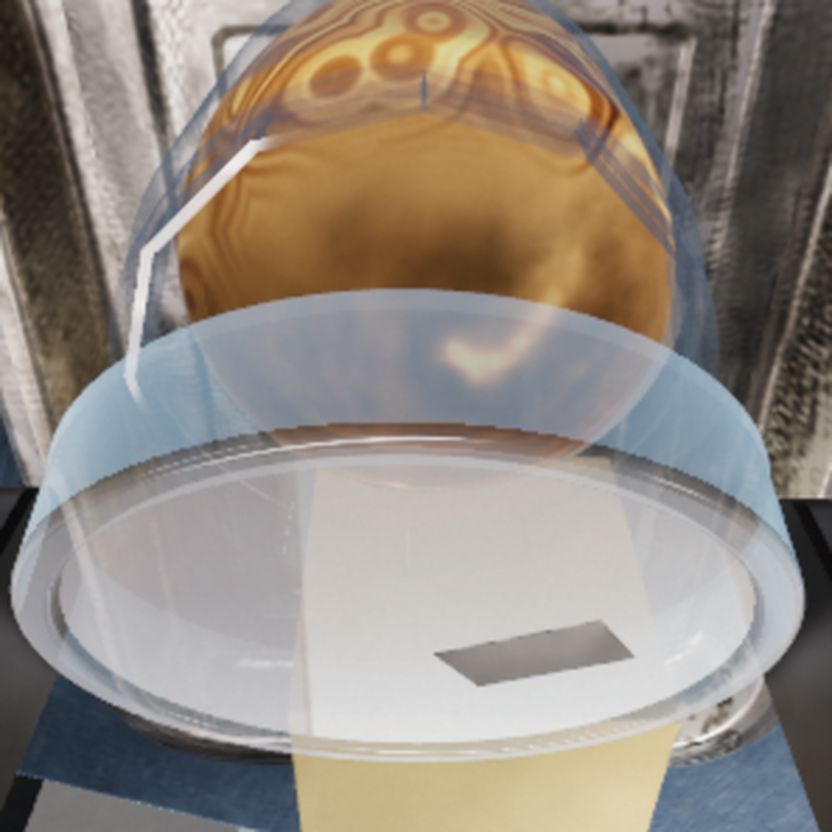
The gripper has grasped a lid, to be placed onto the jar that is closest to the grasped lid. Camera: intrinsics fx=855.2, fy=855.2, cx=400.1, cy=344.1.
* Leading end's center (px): (406, 532)
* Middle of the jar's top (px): (412, 387)
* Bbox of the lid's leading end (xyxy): [47, 290, 767, 661]
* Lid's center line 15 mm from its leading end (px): (405, 655)
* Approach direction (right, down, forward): [0.03, -0.56, 0.83]
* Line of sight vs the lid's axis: 61°
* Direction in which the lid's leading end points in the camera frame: [0.01, -0.75, 0.66]
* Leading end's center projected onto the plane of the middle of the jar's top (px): (409, 440)
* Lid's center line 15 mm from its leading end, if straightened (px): (403, 636)
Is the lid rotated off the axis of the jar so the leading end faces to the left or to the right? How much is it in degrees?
Left, 1°
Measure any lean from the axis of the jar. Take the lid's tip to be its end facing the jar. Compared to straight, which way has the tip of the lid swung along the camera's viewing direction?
Toward the camera
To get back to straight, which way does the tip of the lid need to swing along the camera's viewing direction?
Away from the camera
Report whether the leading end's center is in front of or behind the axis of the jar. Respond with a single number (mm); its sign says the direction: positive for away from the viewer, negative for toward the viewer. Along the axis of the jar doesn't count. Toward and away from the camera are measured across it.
9.1
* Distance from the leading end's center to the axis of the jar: 9.1 mm
